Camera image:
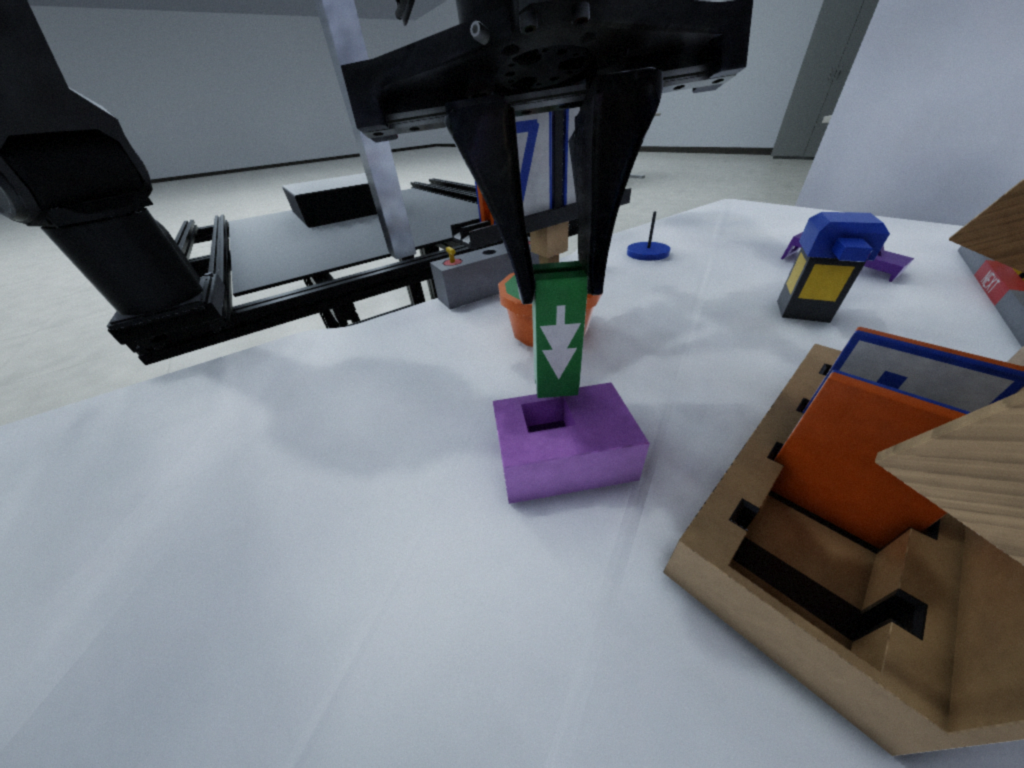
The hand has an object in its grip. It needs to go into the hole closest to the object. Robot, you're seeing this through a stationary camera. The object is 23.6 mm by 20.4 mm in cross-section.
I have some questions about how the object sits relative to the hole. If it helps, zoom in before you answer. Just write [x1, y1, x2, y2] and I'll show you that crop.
[410, 240, 670, 500]
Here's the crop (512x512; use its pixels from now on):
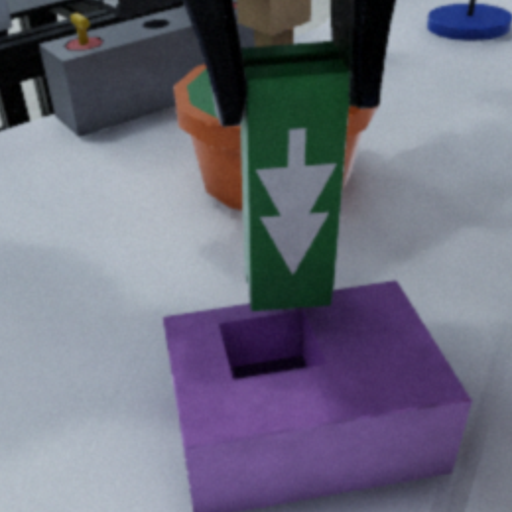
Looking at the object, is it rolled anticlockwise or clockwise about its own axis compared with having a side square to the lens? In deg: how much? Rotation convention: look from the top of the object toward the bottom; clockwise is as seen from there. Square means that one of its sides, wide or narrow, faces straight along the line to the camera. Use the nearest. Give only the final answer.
Anticlockwise, 9.1°
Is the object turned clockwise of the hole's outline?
Yes.
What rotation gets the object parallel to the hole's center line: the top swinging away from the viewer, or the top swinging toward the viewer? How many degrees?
Away, 0.2°
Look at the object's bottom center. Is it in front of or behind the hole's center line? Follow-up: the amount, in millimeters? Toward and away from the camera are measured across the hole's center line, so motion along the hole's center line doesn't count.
Behind, 17.1 mm
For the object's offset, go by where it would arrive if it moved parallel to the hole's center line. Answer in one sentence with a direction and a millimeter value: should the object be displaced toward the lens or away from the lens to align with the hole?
It should be displaced 17.1 mm toward the lens.
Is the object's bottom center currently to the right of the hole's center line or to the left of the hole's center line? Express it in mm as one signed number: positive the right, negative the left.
4.7
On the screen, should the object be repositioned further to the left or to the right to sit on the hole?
It should be repositioned further to the left.
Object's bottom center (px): (286,288)
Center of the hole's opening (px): (270,343)
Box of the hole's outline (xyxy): [218, 310, 327, 379]
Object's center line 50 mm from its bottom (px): (290,136)
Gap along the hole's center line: 6.5 mm
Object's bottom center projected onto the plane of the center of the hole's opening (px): (286,304)
